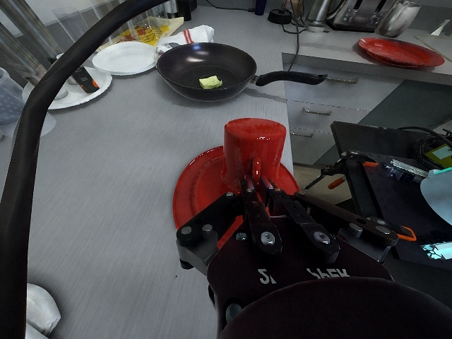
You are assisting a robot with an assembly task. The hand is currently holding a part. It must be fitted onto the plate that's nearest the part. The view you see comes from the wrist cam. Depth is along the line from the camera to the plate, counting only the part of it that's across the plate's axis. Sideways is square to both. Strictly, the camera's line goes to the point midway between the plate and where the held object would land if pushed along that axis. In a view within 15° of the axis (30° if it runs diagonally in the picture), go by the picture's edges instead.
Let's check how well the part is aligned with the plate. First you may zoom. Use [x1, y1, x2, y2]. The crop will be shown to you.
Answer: [150, 90, 320, 260]
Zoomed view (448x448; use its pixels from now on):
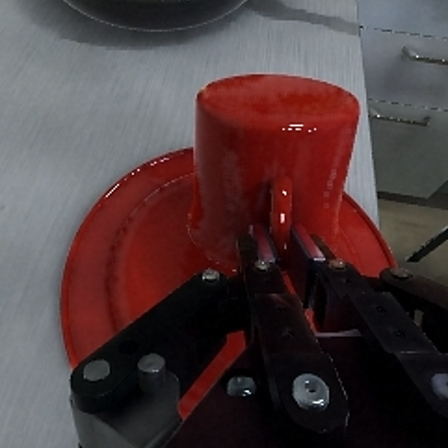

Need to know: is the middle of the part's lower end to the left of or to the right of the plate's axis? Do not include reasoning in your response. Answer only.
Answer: right

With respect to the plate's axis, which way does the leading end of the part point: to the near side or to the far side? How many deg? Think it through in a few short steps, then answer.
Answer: Leading end at (261,225)
50 mm back along its center line: (269,151)
If it were straight, that would be at (279,178)
The difference has a component of 28.3 px to the far side
At about 1.5 px/mm, that's 28.3 / 1.5 = 18.9 mm
Its top leans asin(18.9 / 50) = 22° that way, so its leading end points to the near side
Final answer: near side, 22°

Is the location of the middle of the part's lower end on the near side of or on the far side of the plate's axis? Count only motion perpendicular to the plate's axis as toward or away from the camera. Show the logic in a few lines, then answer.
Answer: Leading end at (261,225), plate at (237,267)
Gap along the axis ≈ 45.2 mm
Pushed straight on, it lands at (249,254)
Its miss has a component of 16.7 px to the far side
Scale that way ≈ 1.27 px/mm
Offset = 16.7 / 1.27 = 13.1 mm
Final answer: far side

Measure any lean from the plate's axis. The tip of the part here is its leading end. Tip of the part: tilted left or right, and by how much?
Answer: Right by 12°

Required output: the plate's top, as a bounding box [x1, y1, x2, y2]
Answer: [137, 185, 337, 376]

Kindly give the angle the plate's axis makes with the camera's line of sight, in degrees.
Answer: 23°

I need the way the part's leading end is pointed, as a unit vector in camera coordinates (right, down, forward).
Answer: [0.00, 0.82, 0.57]
